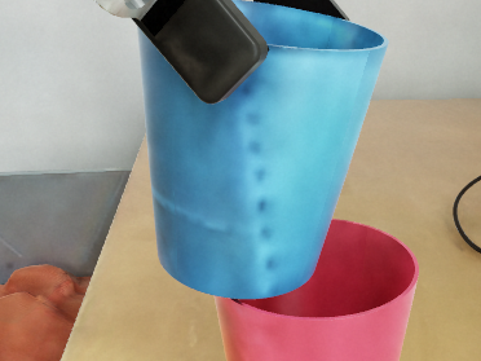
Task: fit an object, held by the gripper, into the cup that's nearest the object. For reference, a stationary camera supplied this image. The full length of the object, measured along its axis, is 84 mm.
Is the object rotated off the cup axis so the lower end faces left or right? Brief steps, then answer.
Lower end at (238, 254)
50 mm back along its center line: (253, 123)
If it were straight, that would be at (234, 120)
The difference has a component of 20.0 px right
At about 3.05 px/mm, that's 20.0 / 3.05 = 6.6 mm
Its back end leans asin(6.6 / 50) = 8° that way, so its lower end points left
So: left
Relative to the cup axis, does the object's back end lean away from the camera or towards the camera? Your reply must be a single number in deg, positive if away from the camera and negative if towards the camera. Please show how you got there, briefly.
If it were straight, the object would be seen about 62° from end-on
It's seen about 59° from end-on
Its back end leans 62 - 59 = 3° towards the camera, so its lower end points away from the camera
So: -3
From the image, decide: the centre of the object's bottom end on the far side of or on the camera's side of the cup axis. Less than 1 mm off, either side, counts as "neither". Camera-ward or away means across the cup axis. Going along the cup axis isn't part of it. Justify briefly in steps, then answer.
Lower end at (238, 254), cup at (314, 260)
Gap along the axis ≈ 4.2 mm
Pushed straight in, it lands at (238, 264)
Its miss has a component of 3.1 px towards the camera
Scale that way ≈ 1.33 px/mm
Offset = 3.1 / 1.33 = 2.3 mm
So: camera's side
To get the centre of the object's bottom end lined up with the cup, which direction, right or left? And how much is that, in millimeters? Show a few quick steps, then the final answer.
Lower end at (238, 254), cup at (314, 260)
Gap along the axis ≈ 4.2 mm
Pushed straight in, it lands at (238, 264)
Its miss has a component of 75.5 px left
Scale that way ≈ 2.74 px/mm
Offset = 75.5 / 2.74 = 27.6 mm
So: 27.6 mm right
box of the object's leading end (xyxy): [157, 217, 316, 300]
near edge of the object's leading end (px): (233, 300)
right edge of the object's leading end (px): (316, 262)
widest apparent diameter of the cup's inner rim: 201 px
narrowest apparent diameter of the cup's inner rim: 99 px
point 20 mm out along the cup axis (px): (315, 211)
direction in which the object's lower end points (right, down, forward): [-0.16, 0.91, 0.38]
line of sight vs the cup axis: 61°
